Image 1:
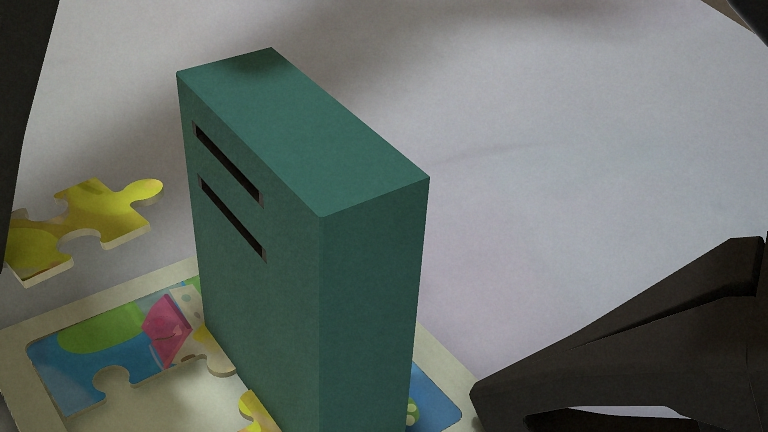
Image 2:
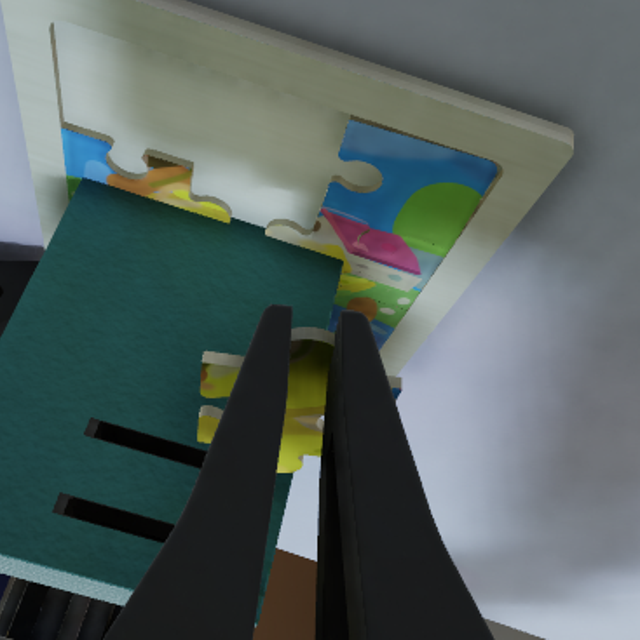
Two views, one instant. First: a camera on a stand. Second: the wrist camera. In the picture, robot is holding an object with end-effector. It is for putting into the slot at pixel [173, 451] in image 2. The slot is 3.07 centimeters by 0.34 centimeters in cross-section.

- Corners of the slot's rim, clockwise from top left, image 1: [200, 177], [261, 246], [262, 258], [202, 188]
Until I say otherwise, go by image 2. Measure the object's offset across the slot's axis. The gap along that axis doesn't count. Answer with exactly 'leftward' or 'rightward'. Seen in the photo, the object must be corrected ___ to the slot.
leftward
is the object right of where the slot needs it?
yes
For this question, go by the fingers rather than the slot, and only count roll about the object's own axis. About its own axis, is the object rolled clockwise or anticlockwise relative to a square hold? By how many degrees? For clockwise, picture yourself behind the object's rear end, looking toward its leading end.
Clockwise, 1 degree
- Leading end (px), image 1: [161, 184]
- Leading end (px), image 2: [274, 467]
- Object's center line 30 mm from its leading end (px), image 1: [41, 237]
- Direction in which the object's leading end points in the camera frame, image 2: [-0.15, 0.55, 0.82]
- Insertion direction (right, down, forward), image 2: [-0.23, 0.48, 0.84]
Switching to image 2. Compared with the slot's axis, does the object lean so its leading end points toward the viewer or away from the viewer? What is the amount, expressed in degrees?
Toward, 2 degrees
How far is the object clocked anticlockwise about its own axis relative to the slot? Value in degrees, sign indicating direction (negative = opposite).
+8
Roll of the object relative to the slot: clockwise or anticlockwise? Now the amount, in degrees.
Anticlockwise, 8 degrees
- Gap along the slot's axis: 8.6 mm
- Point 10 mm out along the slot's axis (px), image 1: [190, 230]
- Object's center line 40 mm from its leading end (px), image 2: [304, 368]
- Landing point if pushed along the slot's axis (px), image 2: [266, 479]
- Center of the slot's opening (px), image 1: [230, 216]
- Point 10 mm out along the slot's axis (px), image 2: [176, 434]
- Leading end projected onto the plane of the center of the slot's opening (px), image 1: [194, 174]
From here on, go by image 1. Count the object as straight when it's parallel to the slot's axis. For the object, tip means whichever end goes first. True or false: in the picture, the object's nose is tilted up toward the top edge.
True
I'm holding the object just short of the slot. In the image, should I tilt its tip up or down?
Down
